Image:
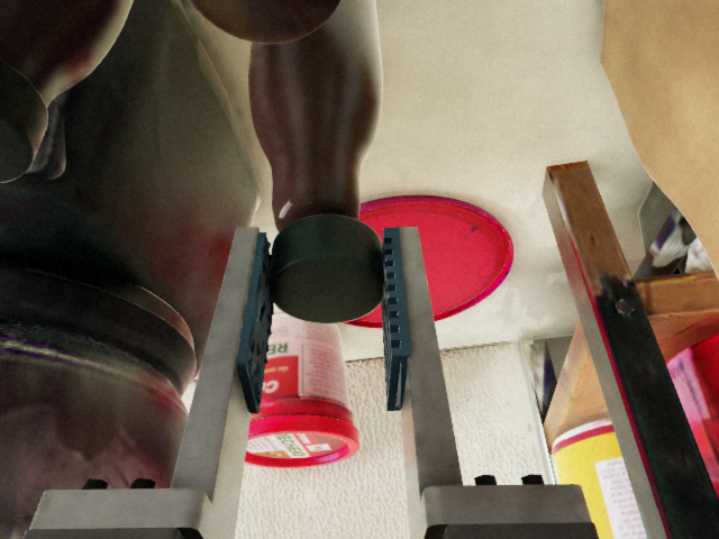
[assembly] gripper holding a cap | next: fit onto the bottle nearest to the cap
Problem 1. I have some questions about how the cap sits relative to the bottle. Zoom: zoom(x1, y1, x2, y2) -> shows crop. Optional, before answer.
zoom(240, 180, 420, 360)
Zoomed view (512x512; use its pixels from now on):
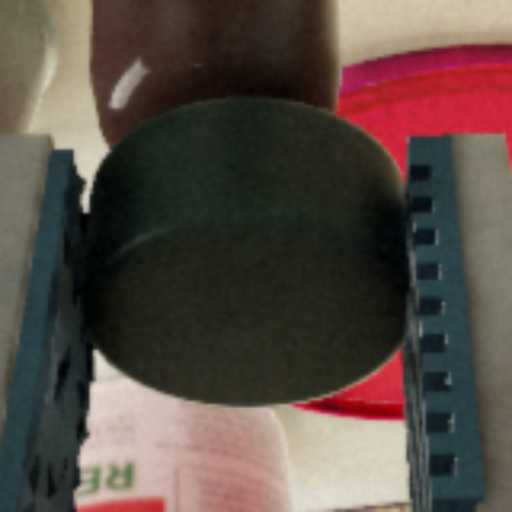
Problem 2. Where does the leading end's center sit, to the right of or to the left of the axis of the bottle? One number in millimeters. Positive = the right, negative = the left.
3.2
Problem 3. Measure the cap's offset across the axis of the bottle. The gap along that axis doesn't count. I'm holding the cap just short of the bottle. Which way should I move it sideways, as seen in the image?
Left.
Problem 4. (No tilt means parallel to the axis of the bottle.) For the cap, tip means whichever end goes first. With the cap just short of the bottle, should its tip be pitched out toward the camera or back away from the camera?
Out toward the camera
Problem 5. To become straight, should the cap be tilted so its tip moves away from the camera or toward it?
It should be tilted so its tip moves toward the camera.
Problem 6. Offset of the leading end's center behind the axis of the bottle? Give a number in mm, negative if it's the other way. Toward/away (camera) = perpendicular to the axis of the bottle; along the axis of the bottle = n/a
-3.5
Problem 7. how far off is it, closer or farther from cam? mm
closer, 3.5 mm
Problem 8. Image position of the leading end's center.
(249, 202)
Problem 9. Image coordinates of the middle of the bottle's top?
(217, 140)
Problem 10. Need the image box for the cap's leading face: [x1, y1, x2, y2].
[89, 93, 406, 295]
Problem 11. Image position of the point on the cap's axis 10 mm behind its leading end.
(249, 282)
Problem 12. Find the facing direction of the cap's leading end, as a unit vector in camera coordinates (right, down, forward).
[-0.04, -0.79, 0.61]
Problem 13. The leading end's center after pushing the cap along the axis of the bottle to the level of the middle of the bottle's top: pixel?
(247, 119)
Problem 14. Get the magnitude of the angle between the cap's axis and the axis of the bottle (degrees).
4°
